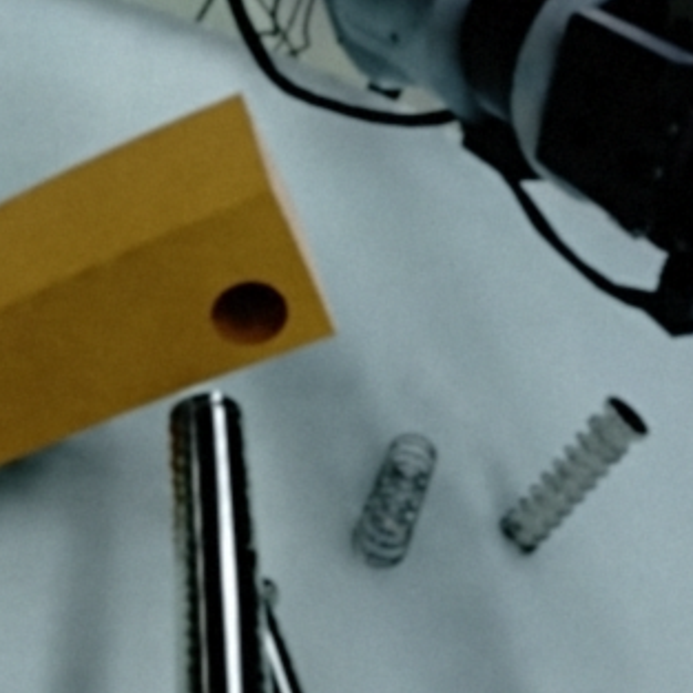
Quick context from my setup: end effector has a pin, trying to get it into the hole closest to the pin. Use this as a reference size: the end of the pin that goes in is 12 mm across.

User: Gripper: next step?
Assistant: Swing the pin's rear end 6.0° toward the camera, pivoting on its leading end. Shift the pin 9 mm right. Then slide it straight in.
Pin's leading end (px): (205, 416)
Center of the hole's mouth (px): (249, 314)
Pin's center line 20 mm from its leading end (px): (213, 520)
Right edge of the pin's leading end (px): (244, 412)
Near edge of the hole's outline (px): (245, 282)
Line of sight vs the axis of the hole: 33.9°
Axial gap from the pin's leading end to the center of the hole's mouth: 27 mm
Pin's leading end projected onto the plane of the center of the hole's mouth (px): (197, 319)
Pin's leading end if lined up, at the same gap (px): (266, 411)
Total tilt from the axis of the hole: 6.1°
